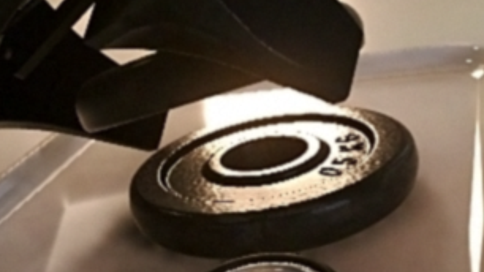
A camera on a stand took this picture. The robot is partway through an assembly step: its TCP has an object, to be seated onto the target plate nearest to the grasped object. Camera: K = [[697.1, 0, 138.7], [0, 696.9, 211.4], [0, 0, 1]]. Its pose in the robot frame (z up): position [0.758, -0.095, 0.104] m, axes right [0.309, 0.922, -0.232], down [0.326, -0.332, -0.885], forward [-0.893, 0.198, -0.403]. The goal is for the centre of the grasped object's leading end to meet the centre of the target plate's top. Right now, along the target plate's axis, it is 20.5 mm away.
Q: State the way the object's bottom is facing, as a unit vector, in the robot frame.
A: [0.28, -0.02, -0.96]

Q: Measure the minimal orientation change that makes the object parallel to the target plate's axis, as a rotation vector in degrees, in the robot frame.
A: [1, 16, 0]

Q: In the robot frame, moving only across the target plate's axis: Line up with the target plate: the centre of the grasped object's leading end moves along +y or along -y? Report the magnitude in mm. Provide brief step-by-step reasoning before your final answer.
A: Move right ≈ 10.3 mm, along [0.39, 0.92, 0.00]
Move to the far side ≈ -6.5 mm, along [-0.92, 0.39, 0.00]
y: 10.3 × 0.92 + -6.5 × 0.39 = 6.9 mm
So: 6.9 mm +y

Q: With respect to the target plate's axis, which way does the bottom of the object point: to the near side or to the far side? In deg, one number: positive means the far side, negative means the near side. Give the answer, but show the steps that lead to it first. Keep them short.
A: Bottom at x=221, y=92
10 mm back along its center line: x=213, y=62
If it were straight, that would be at x=215, y=62
The difference has a component of 1.9 px to the far side
At about 0.74 px/mm, that's 1.9 / 0.74 = 2.6 mm
Its top leans asin(2.6 / 10) = 15° that way, so its bottom points to the near side
So: -15

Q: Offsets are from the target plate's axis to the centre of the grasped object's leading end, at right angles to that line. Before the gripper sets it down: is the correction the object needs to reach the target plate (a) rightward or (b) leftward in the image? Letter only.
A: a

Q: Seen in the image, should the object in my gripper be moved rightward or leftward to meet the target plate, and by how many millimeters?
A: Rightward, 10.3 mm

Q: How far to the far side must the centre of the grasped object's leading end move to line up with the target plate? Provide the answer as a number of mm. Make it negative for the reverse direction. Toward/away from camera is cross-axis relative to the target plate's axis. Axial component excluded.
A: -6.5

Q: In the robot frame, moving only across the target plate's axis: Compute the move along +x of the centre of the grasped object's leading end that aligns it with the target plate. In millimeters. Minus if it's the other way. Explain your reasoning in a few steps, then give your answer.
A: Move right ≈ 10.3 mm, along [0.39, 0.92, 0.00]
Move to the far side ≈ -6.5 mm, along [-0.92, 0.39, 0.00]
x: 10.3 × 0.39 + -6.5 × -0.92 = 10.0 mm
So: 10.0
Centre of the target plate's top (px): x=265, y=151
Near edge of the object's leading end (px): x=213, y=96
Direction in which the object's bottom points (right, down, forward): [0.29, 0.95, 0.14]
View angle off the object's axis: 89°
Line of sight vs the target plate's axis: 69°
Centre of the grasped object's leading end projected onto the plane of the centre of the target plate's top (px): x=232, y=150
